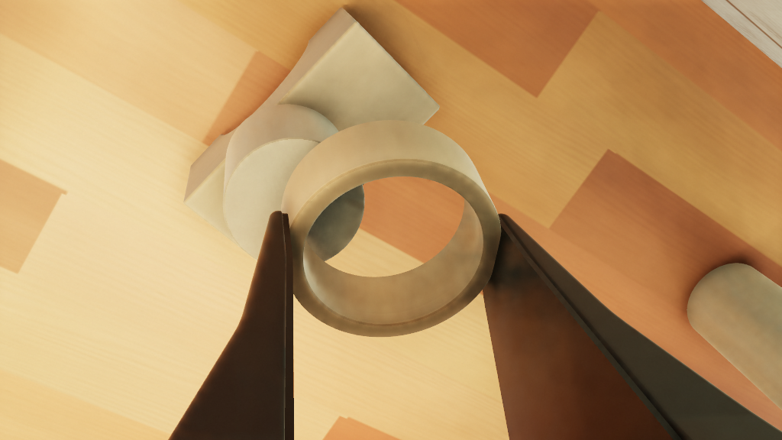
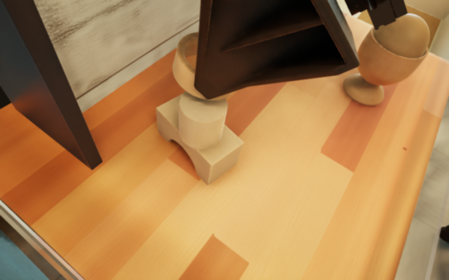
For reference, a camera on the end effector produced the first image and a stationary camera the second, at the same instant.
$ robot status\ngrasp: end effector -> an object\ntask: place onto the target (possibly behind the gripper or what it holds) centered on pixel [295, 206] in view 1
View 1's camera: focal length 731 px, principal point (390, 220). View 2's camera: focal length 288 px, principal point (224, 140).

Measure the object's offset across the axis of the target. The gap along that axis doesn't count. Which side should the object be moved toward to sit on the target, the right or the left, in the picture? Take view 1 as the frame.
left
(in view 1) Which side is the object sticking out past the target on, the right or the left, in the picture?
right
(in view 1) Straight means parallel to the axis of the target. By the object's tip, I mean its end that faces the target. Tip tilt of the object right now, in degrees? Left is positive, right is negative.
-4°
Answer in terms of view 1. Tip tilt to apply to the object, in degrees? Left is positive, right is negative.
+4°
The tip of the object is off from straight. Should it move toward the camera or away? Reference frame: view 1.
away
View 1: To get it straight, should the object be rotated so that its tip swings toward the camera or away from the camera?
Away from the camera
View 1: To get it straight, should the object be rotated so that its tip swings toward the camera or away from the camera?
Away from the camera
